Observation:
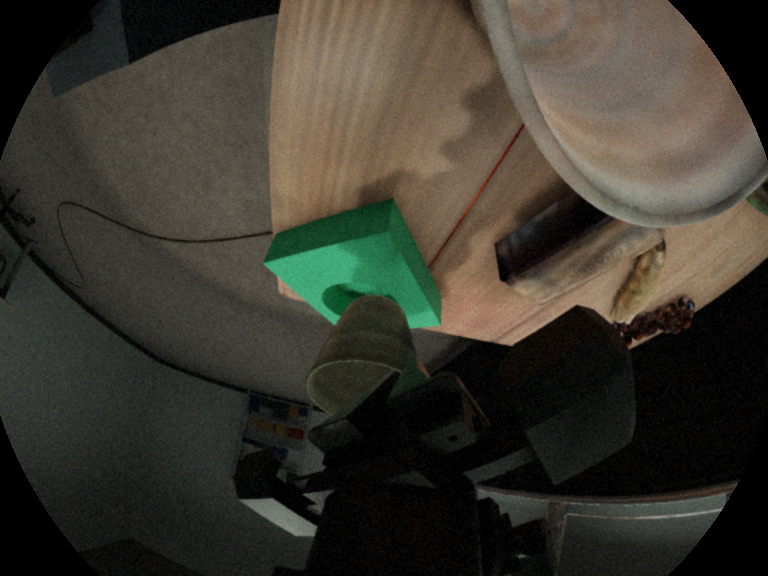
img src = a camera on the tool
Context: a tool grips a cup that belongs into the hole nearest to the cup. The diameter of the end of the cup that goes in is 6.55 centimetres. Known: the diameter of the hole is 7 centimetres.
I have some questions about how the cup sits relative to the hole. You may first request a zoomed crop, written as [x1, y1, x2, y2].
[280, 270, 470, 460]
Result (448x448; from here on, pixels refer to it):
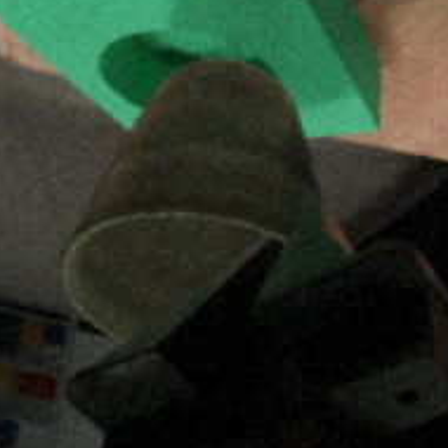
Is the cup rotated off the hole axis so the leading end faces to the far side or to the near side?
far side
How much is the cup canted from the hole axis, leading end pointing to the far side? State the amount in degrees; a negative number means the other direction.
+22.6
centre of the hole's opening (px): [188, 82]
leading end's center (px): [224, 114]
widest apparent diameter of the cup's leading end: 142 px
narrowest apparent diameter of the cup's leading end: 106 px
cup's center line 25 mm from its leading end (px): [217, 162]
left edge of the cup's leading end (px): [154, 102]
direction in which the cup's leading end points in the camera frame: [0.07, -0.57, 0.82]
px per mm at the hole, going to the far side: 1.2
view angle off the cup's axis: 41.5 degrees
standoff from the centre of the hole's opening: 10.9 mm
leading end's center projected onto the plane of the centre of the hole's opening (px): [228, 88]
